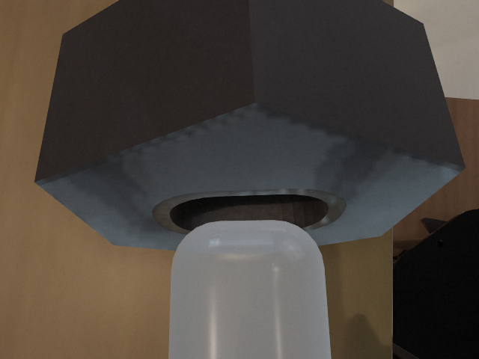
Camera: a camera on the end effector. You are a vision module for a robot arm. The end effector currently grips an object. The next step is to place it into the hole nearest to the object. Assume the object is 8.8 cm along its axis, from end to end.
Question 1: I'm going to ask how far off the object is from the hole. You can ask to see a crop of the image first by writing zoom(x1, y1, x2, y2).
zoom(110, 99, 370, 359)
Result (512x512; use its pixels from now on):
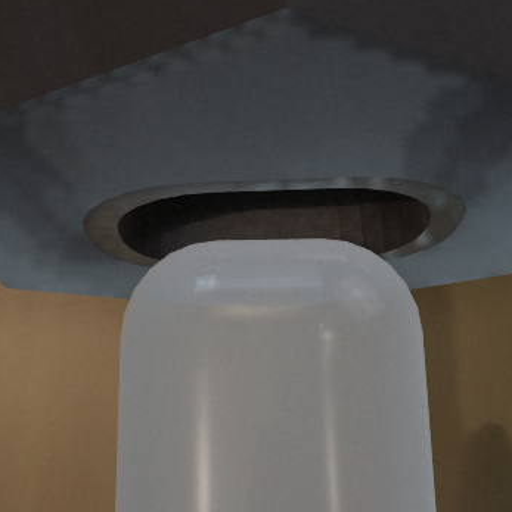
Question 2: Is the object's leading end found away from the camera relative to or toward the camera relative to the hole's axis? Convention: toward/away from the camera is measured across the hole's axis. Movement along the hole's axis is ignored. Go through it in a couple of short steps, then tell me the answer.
Leading end at [268, 242], hole at [274, 232]
Gap along the axis ≈ 0.7 mm
Pushed straight in, it lands at [268, 237]
Its miss has a component of 4.8 px away from the camera
Scale that way ≈ 2.57 px/mm
Offset = 4.8 / 2.57 = 1.9 mm
Final answer: away
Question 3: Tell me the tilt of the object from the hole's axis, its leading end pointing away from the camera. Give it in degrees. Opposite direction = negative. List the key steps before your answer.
If it were straight, the object would be seen about 73° from end-on
It's seen about 81° from end-on
Its back end leans 81 - 73 = 8° away from the camera, so its leading end points toward the camera
Final answer: -8
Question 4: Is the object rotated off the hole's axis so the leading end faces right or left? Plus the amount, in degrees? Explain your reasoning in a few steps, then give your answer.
Leading end at [268, 242]
20 mm back along its center line: [272, 418]
If it were straight, that would be at [276, 418]
The difference has a component of 3.6 px left
At about 9.02 px/mm, that's 3.6 / 9.02 = 0.4 mm
Its back end leans asin(0.4 / 20) = 1° that way, so its leading end points right
Final answer: 1° right
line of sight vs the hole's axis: 72°
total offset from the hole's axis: 2.0 mm
